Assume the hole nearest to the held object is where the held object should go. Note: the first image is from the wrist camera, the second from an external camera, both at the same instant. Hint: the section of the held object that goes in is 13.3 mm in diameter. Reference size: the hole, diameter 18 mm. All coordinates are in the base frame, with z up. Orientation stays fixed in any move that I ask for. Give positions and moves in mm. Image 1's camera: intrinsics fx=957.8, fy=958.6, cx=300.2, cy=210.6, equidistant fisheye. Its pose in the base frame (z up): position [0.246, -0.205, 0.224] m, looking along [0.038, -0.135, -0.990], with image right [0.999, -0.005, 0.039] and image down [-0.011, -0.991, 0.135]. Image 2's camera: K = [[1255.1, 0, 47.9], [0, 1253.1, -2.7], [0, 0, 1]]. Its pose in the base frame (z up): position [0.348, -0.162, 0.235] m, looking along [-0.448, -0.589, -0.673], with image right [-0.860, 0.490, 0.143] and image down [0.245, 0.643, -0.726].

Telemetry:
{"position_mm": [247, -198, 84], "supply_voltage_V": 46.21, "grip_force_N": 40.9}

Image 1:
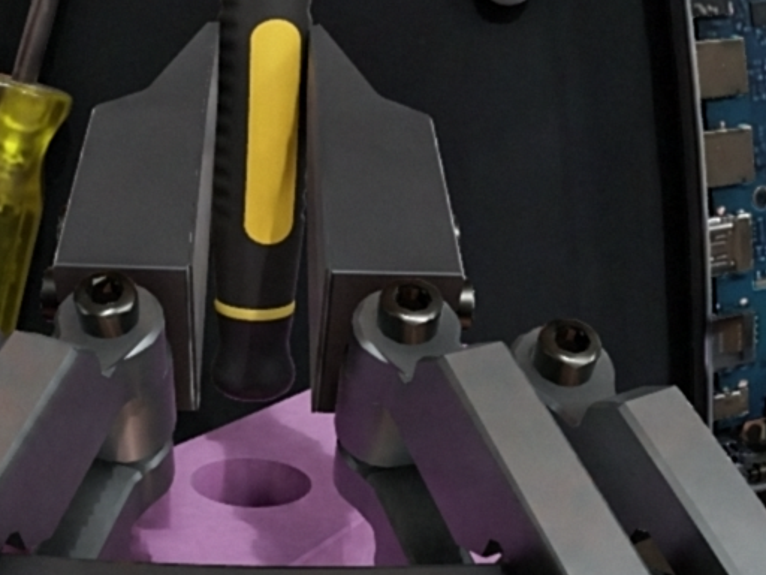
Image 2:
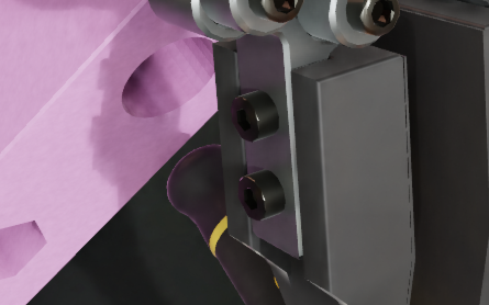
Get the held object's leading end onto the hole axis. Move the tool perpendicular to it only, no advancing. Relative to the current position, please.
[0, 0, 10]
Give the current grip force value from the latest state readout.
40.9 N
